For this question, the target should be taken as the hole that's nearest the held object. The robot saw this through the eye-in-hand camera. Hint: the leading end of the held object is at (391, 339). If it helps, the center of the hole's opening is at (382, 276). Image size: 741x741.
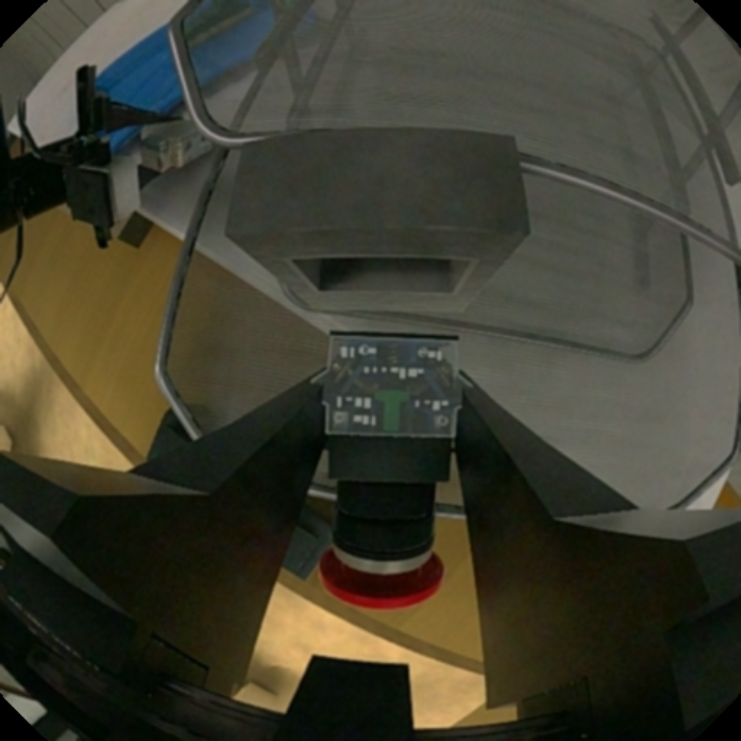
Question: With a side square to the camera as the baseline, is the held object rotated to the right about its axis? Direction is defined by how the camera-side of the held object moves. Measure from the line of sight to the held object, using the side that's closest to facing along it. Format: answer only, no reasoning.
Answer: Yes
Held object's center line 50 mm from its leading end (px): (384, 511)
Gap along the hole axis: 17.3 mm
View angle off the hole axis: 73°
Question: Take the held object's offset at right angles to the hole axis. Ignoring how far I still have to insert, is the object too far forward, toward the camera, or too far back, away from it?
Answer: It's too far back.
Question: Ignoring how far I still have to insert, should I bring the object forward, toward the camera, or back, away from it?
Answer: I should bring it forward.
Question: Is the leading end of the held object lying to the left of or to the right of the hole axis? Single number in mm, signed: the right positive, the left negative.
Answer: 2.8
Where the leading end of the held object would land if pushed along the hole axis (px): (392, 280)
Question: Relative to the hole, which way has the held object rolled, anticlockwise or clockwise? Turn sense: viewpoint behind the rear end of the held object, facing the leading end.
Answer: Clockwise
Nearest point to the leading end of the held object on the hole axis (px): (381, 337)
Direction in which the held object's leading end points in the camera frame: [0.04, -1.00, 0.03]
